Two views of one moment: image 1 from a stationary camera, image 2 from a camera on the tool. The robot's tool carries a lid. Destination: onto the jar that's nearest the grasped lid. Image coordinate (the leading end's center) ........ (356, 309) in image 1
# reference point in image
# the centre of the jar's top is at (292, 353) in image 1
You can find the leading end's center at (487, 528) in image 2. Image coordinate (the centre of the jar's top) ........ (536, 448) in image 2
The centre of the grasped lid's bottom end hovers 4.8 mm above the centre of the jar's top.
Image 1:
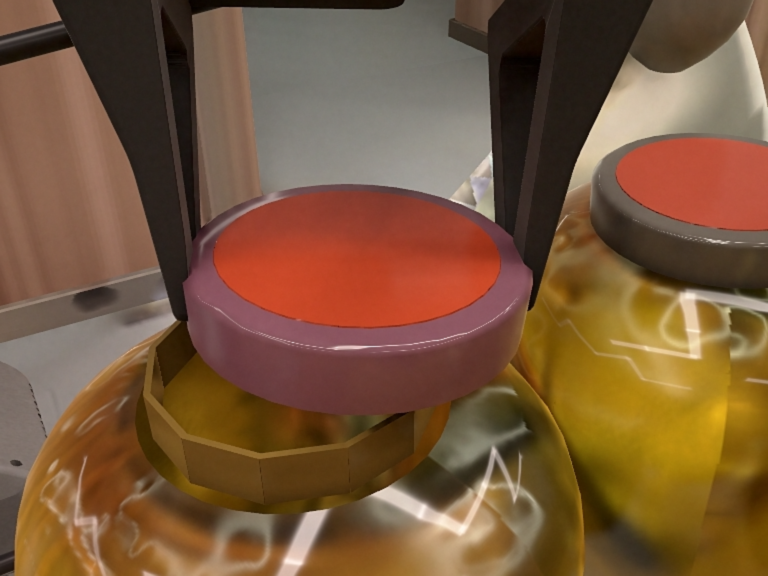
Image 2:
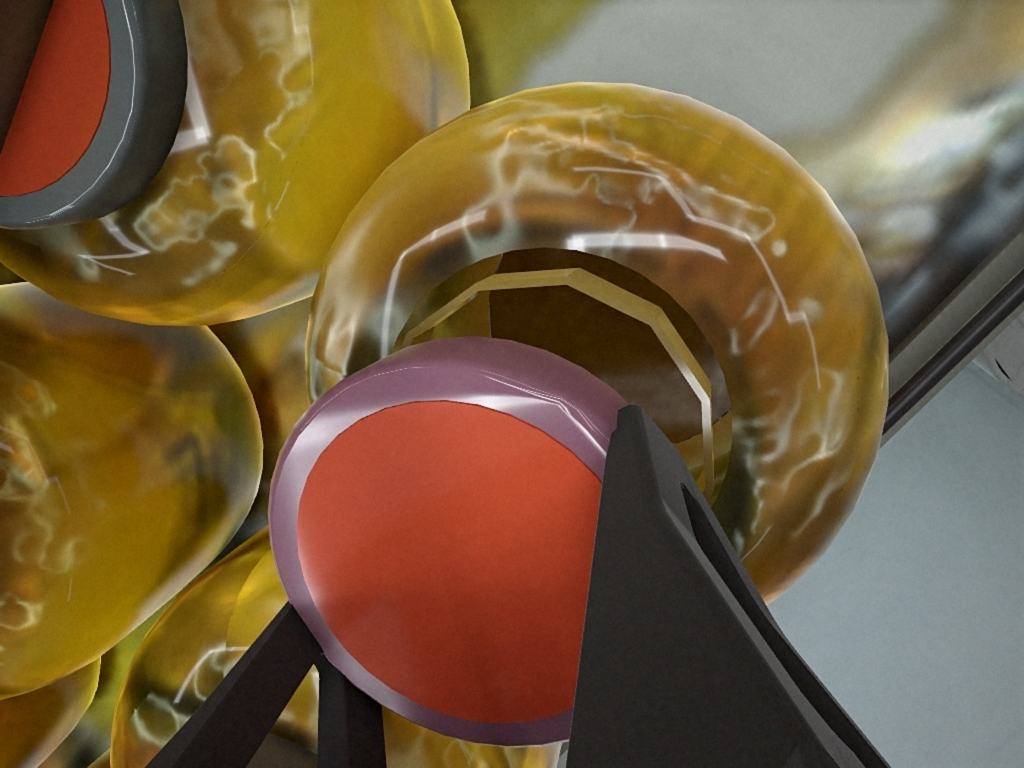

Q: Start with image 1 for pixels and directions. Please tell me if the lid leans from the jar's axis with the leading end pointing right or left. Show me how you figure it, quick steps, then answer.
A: Leading end at (356, 309)
10 mm back along its center line: (357, 269)
If it were straight, that would be at (354, 270)
The difference has a component of 2.8 px right
At about 4.7 px/mm, that's 2.8 / 4.7 = 0.6 mm
Its rear end leans asin(0.6 / 10) = 3° that way, so its leading end points left
Answer: left

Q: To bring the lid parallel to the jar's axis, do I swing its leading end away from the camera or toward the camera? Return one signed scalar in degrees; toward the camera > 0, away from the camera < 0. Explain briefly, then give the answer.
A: If it were straight, the lid would be seen about 56° from end-on
It's seen about 58° from end-on
Its rear end leans 58 - 56 = 2° away from the camera, so its leading end points toward the camera
Answer: -2

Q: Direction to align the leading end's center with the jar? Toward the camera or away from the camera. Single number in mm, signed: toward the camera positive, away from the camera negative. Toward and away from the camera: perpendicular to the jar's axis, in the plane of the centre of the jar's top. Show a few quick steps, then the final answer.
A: Image 1: leading end at (356, 309), jar at (292, 353)
Image 2: leading end at (487, 528), jar at (536, 448)
Let g be the gap along the axis, d the offset away from image 1's camera, and s the offset to the right in image 1
s ≈ 14.3 mm
In image 1 it looks 8.2 mm out along the axis: 0.8 g + 0.6 d - 0.03 s = 8.2
In image 2 it looks 0.5 mm across the axis (right is positive): 0.89 d - 0.46 s = 0.5
Solving: g = 4.8 mm, d = 8.0 mm
Answer: 8.0

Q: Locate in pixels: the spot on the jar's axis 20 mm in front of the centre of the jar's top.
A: (285, 273)

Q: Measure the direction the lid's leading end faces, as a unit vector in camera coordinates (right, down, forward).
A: [-0.04, 0.86, 0.51]

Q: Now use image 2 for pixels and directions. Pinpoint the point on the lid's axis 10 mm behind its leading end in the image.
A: (469, 556)

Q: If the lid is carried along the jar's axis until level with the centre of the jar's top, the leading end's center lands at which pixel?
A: (495, 517)

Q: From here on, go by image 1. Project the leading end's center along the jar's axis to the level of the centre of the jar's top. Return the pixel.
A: (357, 327)

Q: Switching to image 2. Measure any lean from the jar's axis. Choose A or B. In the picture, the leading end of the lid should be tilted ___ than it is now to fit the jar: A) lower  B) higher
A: A

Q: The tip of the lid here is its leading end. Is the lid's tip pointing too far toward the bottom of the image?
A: No

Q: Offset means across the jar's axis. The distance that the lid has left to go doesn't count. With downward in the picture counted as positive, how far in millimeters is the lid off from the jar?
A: +14.4 mm

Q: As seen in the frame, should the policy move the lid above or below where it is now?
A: Above
